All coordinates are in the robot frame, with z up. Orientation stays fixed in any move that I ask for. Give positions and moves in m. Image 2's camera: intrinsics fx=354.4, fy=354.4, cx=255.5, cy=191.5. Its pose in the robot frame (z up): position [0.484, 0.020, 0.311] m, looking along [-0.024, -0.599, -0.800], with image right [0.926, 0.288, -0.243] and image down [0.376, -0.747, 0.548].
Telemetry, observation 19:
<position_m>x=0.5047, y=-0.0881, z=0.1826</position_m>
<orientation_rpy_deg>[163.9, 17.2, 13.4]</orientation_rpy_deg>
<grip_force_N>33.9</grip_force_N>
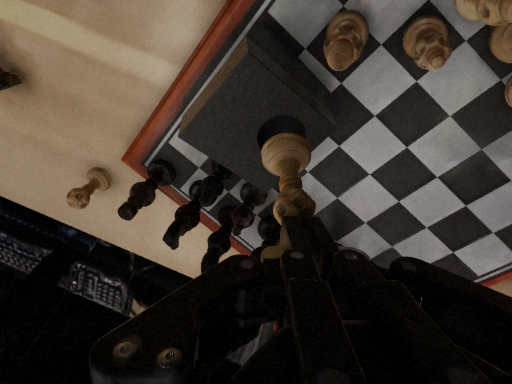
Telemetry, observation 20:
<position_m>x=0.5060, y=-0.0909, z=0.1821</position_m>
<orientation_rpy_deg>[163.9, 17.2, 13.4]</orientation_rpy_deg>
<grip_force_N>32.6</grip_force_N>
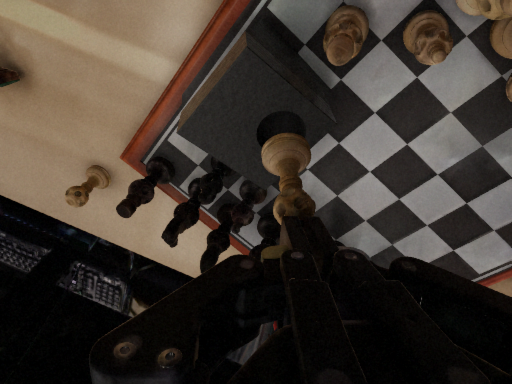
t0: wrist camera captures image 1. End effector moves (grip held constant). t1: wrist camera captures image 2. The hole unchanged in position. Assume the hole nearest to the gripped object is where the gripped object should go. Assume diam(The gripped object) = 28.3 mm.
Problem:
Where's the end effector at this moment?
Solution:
x=0.5060, y=-0.0909, z=0.1821

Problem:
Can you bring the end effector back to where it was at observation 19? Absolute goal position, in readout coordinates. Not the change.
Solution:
x=0.5047, y=-0.0881, z=0.1826

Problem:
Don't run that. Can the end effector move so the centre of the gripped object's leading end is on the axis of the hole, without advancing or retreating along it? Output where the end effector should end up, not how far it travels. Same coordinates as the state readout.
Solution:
x=0.5106, y=-0.0999, z=0.1806

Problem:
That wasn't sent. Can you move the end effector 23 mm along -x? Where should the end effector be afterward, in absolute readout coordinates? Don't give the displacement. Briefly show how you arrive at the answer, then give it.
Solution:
Now at x=0.5060, y=-0.0909, z=0.1821
Move by x=-0.0230, y=0.0000, z=0.0000
x: 0.5060 - 0.0230 = 0.4830
y: -0.0909 + 0.0000 = -0.0909
z: 0.1821 + 0.0000 = 0.1821
So: x=0.4830, y=-0.0909, z=0.1821
